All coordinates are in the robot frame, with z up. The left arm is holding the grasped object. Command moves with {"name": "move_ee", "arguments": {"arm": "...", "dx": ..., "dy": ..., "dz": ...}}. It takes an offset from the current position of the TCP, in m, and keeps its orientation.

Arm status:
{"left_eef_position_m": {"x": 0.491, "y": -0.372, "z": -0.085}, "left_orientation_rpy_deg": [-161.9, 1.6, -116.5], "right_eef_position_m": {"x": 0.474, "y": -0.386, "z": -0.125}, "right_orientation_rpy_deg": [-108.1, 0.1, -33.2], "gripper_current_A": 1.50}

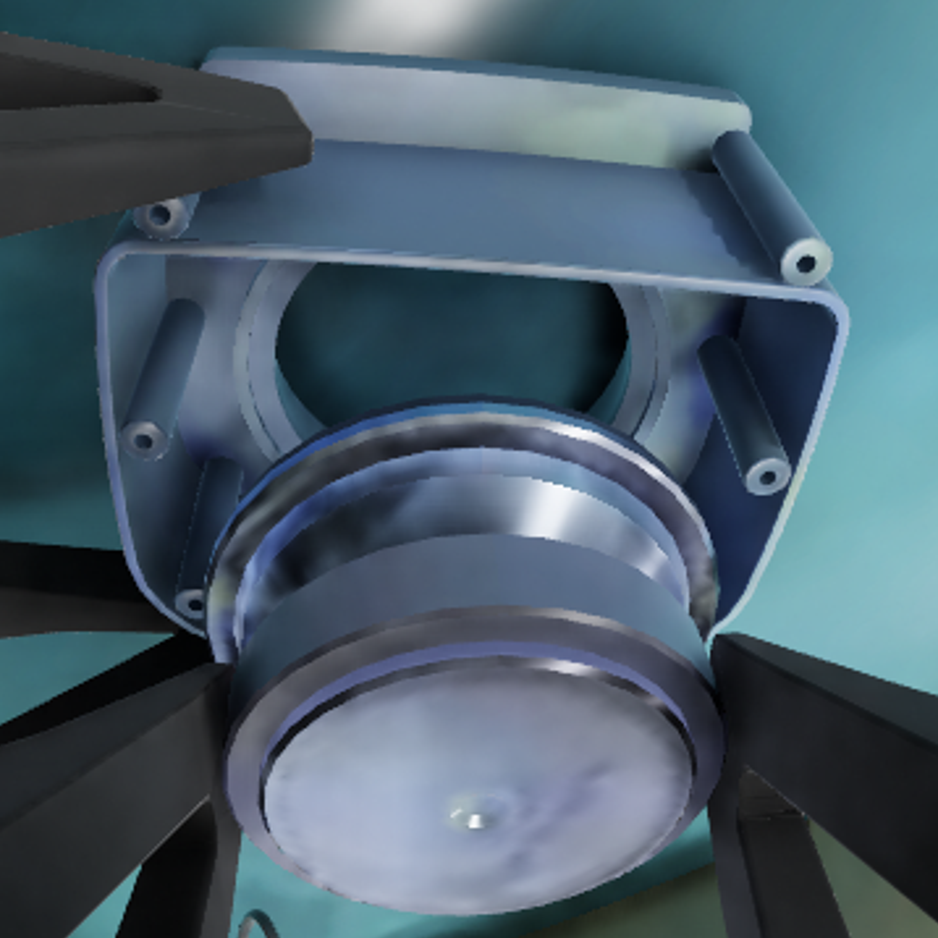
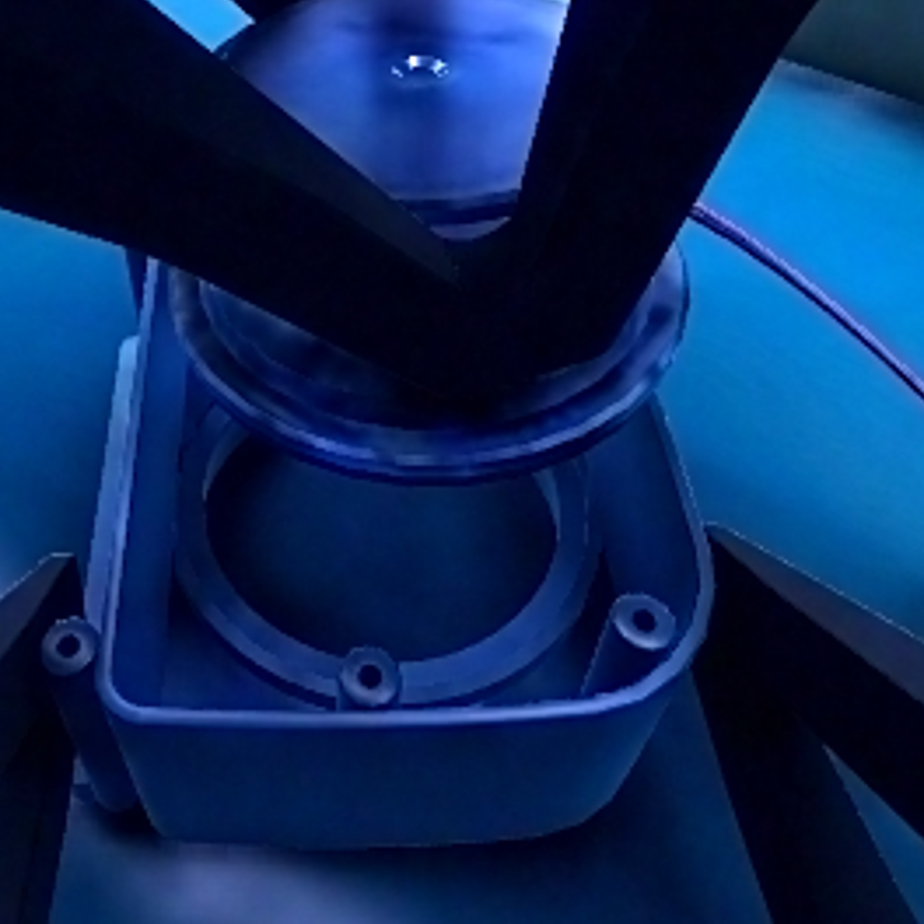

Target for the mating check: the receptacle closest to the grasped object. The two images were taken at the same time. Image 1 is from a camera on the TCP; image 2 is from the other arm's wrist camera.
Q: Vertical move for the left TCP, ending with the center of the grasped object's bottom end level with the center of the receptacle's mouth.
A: {"name": "move_ee", "arguments": {"arm": "left", "dx": 0.000, "dy": 0.000, "dz": -0.014}}

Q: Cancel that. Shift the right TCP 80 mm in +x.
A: {"name": "move_ee", "arguments": {"arm": "right", "dx": 0.080, "dy": 0.000, "dz": 0.000}}

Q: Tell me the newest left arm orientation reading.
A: [-161.9, 1.6, -116.5]
